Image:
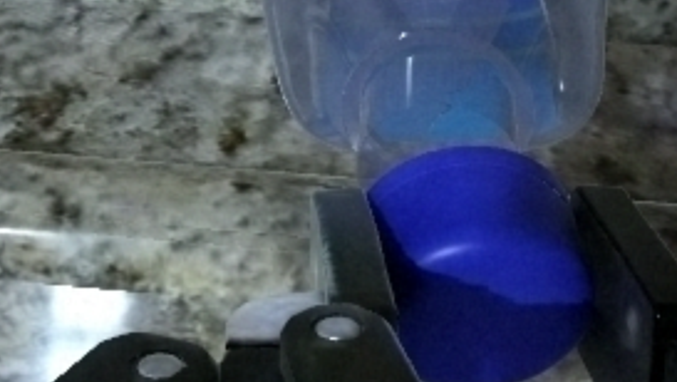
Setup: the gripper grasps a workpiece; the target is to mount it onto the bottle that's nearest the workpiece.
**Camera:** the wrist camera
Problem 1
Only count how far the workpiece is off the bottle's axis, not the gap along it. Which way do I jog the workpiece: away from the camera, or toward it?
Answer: away
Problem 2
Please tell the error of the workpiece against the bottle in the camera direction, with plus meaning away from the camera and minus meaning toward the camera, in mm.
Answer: -2.8 mm
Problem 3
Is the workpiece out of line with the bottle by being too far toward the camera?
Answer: Yes
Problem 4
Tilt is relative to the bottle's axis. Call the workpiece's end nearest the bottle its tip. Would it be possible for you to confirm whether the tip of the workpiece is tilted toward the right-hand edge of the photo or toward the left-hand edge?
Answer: It is tilted toward the left-hand edge.
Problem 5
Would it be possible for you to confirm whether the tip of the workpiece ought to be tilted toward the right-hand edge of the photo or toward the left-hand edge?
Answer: It ought to be tilted toward the right-hand edge.
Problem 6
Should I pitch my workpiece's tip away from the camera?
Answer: Yes.
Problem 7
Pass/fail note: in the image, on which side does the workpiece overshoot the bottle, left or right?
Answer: Right
